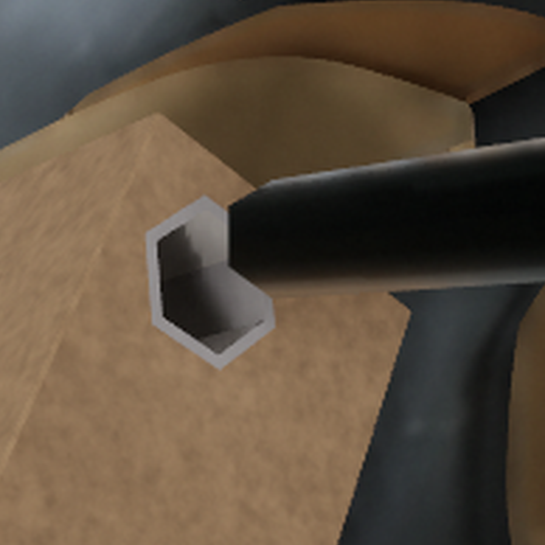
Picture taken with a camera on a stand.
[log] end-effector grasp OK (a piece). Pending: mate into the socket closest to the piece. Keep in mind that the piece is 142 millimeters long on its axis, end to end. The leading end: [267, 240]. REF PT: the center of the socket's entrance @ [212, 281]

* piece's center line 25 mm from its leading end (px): [484, 216]
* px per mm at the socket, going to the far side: 9.4
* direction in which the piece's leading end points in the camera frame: [-0.71, 0.02, 0.71]
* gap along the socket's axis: 13 mm
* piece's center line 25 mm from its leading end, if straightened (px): [511, 157]
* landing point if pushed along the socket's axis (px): [163, 275]
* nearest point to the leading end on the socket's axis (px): [316, 248]
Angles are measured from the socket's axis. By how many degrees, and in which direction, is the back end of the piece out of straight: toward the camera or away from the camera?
9°, toward the camera
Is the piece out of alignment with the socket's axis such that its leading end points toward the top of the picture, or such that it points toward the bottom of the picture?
up
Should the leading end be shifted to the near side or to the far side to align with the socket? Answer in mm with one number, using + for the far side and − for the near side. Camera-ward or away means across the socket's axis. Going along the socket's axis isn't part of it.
5
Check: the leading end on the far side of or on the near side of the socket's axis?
near side
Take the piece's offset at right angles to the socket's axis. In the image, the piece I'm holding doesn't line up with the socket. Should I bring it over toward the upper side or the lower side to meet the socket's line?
lower
